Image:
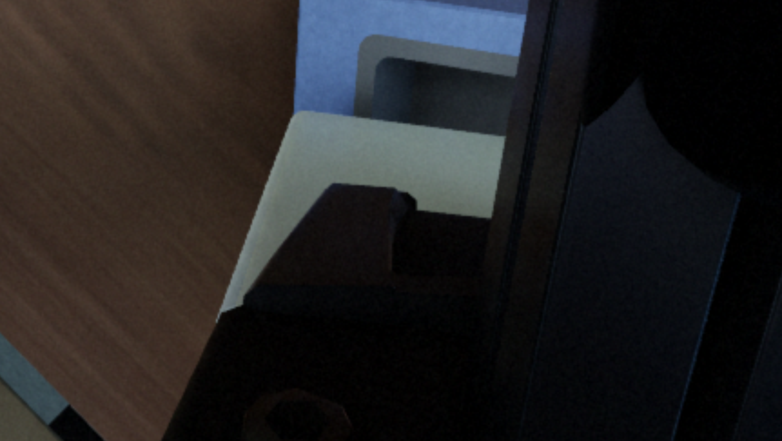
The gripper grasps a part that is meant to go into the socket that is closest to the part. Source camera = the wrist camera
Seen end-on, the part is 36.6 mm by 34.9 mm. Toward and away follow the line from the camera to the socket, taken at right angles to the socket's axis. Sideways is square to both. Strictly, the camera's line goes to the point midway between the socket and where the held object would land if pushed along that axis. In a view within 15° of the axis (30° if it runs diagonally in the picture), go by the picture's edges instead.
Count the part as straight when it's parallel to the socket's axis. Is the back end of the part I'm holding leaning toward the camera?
Yes.

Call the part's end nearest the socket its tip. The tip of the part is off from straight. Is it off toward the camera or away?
away

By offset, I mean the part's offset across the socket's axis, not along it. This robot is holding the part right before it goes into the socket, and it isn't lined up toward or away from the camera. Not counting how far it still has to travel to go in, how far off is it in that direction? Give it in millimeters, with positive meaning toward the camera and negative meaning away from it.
-9.9 mm

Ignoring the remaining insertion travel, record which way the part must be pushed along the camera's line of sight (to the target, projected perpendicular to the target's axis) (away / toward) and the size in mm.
Toward, 9.9 mm

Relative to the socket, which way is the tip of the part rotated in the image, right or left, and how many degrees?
Left, 11 degrees

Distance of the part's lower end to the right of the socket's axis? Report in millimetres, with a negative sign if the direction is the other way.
-10.4

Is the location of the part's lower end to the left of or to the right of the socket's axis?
Left

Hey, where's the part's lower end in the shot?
(391, 232)

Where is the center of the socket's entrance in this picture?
(484, 200)

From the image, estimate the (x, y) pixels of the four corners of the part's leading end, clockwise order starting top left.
(293, 106), (521, 136), (482, 350), (272, 319)

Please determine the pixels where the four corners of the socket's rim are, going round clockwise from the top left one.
(376, 54), (644, 98), (588, 342), (355, 282)

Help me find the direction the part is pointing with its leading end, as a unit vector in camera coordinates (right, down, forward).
[0.08, -0.25, 0.96]

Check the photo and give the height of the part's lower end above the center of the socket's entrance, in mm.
5.7

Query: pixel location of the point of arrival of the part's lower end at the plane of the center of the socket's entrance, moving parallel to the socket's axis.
(400, 217)
